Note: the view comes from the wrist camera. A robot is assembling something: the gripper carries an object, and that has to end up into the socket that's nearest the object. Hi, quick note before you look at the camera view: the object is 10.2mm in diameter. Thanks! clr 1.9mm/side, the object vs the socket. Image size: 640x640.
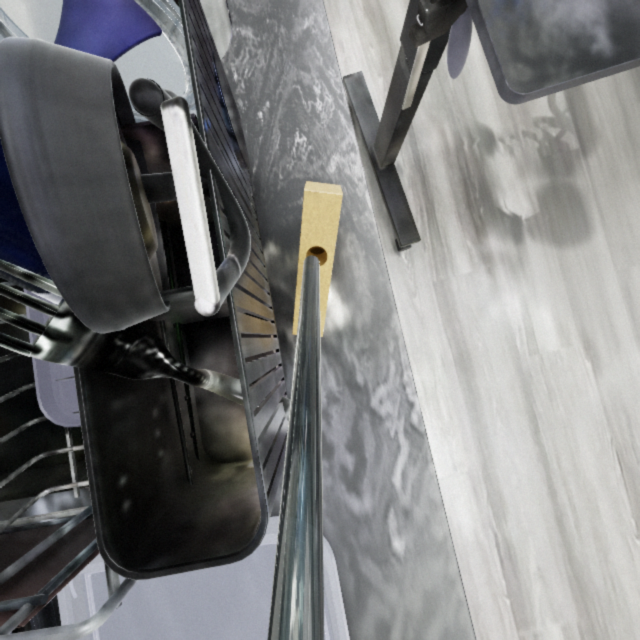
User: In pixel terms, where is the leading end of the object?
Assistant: (311, 262)
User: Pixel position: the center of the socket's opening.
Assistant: (316, 256)
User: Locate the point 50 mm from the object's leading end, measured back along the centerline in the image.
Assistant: (310, 299)
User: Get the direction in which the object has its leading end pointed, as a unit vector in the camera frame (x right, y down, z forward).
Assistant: [-0.01, -0.53, 0.85]
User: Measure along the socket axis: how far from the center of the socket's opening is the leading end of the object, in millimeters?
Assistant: 3.0 mm
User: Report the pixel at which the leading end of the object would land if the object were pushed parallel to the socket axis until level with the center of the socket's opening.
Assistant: (311, 261)
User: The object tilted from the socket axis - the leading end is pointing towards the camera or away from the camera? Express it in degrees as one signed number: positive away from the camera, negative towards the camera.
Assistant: -1
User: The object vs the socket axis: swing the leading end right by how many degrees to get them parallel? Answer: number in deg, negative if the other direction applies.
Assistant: 1
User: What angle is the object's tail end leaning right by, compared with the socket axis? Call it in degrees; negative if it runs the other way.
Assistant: 1
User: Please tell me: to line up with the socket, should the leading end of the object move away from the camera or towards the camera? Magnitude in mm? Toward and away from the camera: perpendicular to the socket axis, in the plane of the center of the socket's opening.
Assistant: Towards, 3.4 mm
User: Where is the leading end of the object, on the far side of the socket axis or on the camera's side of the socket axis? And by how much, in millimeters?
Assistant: Far side, 3.4 mm
